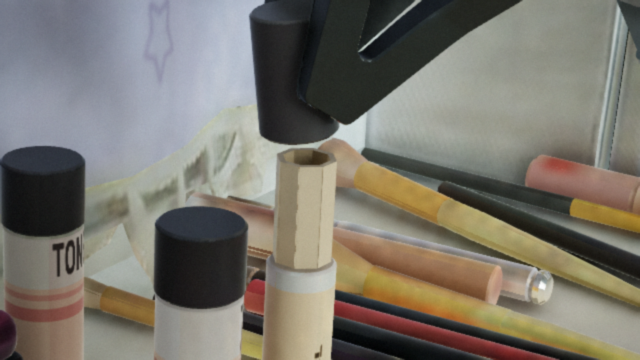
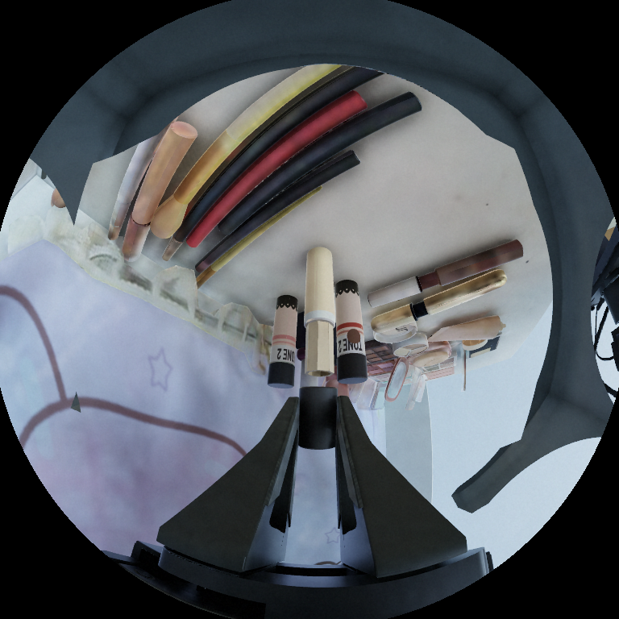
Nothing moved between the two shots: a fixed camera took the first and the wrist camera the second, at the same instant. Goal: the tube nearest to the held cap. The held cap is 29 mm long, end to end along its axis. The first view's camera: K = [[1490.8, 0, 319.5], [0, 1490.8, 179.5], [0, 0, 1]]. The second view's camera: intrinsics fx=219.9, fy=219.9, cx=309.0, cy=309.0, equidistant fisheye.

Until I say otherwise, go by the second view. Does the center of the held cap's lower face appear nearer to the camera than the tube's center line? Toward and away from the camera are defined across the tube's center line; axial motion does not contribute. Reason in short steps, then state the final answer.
The second view: leading end at (318, 387), tube at (319, 373)
The first view: leading end at (299, 131), tube at (307, 157)
Let g be the gap along the axis, d the offset away from the second view's camera, and s the offset to the right in the second view
s ≈ -0.4 mm
In the second view it looks 6.8 mm out along the axis: 0.97 g + 0.25 d = 6.8
In the first view it looks -2.0 mm across the axis (right is positive): -0.9 d + 0.44 s = -2.0
Solving: g = 6.5 mm, d = 2.0 mm
=> no
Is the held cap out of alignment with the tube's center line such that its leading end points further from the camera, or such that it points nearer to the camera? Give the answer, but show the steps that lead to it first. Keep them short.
If it were straight, the held cap would be seen about 79° from end-on
It's seen about 86° from end-on
Its rear end leans 86 - 79 = 7° further from the camera, so its leading end points nearer to the camera
=> nearer
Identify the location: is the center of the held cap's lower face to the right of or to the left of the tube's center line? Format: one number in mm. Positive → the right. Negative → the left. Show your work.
Leading end at (318, 387), tube at (319, 373)
Gap along the axis ≈ 6.5 mm
Pushed straight on, it lands at (318, 374)
Its miss has a component of 0.8 px to the left
Scale that way ≈ 2.05 px/mm
Offset = 0.8 / 2.05 = 0.4 mm
=> -0.4
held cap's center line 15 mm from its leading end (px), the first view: (294, 69)
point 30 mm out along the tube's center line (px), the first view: (313, 31)
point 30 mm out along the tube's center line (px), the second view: (318, 435)
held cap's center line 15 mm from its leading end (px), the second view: (317, 418)
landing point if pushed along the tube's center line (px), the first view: (298, 157)
